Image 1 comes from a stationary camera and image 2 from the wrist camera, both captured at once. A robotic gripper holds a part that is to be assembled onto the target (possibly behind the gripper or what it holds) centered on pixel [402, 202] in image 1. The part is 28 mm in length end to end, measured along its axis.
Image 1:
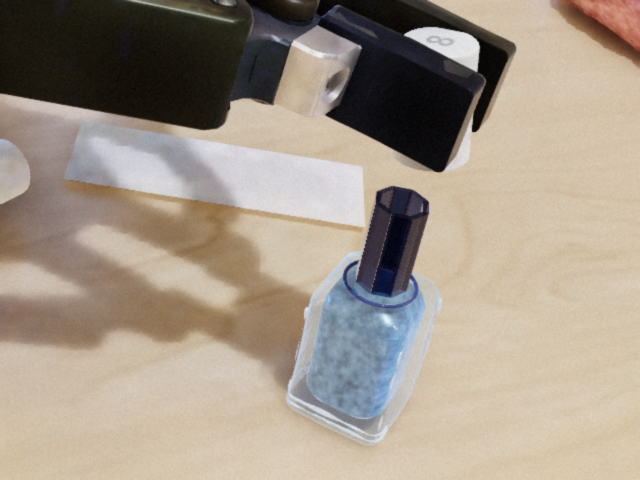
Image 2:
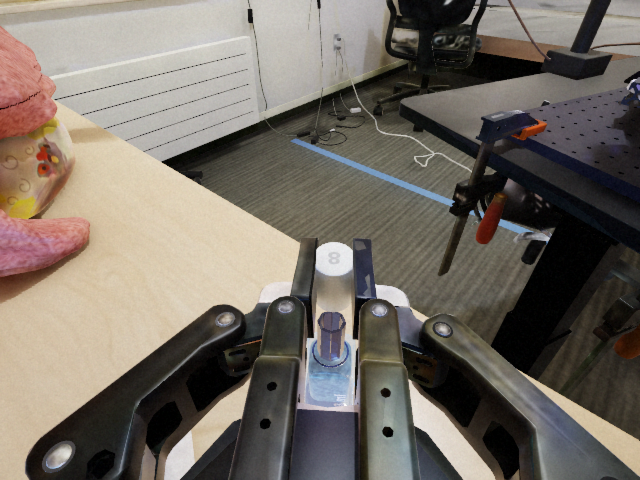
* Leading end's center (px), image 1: (429, 153)
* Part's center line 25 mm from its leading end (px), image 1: (439, 51)
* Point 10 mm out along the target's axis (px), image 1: (412, 167)
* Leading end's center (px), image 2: (333, 294)
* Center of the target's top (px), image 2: (331, 321)
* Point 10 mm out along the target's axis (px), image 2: (332, 308)
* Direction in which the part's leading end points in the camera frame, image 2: [0.02, 0.64, 0.77]
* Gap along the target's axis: 15.3 mm
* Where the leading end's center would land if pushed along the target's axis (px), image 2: (332, 315)
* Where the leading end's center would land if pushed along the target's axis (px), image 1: (414, 208)
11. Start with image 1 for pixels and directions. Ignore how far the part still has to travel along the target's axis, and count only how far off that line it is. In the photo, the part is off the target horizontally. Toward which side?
The right side
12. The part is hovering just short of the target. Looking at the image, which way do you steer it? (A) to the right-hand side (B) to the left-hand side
B
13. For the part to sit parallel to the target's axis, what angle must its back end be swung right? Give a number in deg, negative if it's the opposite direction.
9
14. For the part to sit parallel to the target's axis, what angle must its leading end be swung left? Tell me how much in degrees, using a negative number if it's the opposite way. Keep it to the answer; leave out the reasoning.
9
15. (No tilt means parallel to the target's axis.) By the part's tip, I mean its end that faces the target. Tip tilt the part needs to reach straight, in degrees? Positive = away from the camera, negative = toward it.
+3°
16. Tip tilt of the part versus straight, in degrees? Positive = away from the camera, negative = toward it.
-3°
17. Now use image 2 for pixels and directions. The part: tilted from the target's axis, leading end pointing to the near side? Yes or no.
No
